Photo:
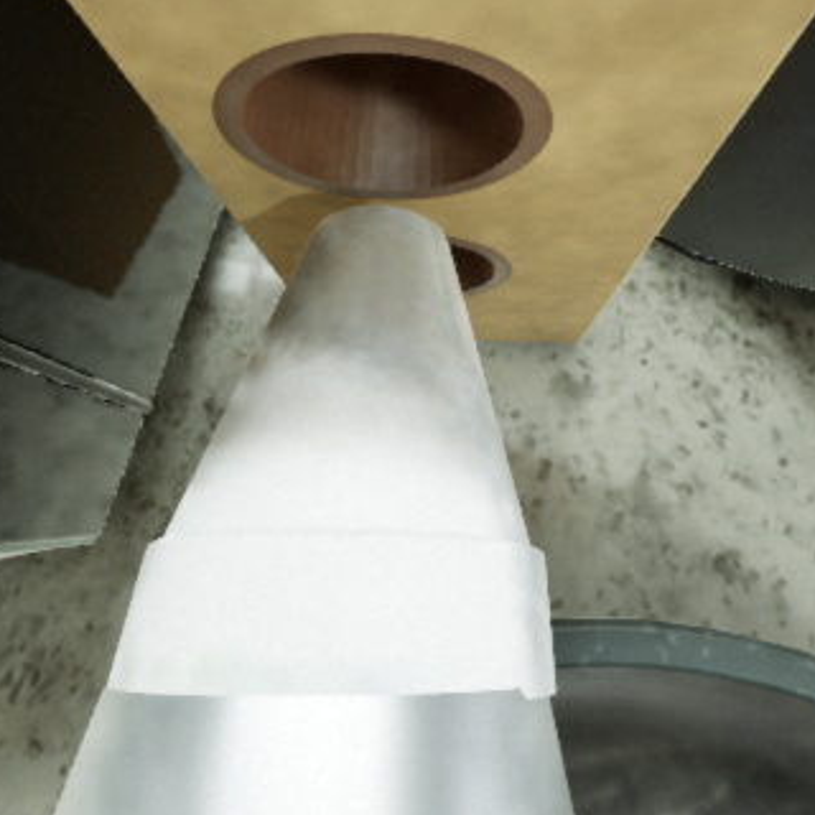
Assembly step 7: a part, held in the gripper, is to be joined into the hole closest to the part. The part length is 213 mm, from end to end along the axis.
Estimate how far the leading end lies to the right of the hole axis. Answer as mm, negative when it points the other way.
0.7
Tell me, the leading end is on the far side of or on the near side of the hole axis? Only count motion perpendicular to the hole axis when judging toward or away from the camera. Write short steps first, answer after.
Leading end at [381, 229], hole at [383, 132]
Gap along the axis ≈ 9.2 mm
Pushed straight in, it lands at [385, 169]
Its miss has a component of 36.5 px to the far side
Scale that way ≈ 3.51 px/mm
Offset = 36.5 / 3.51 = 10.4 mm
Answer: Far side
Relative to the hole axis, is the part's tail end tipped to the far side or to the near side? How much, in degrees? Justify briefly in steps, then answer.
If it were straight, the part would be seen about 68° from end-on
It's seen about 60° from end-on
Its tail end leans 68 - 60 = 8° to the near side, so its leading end points to the far side
Answer: 8° to the near side
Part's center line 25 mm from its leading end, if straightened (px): [366, 429]
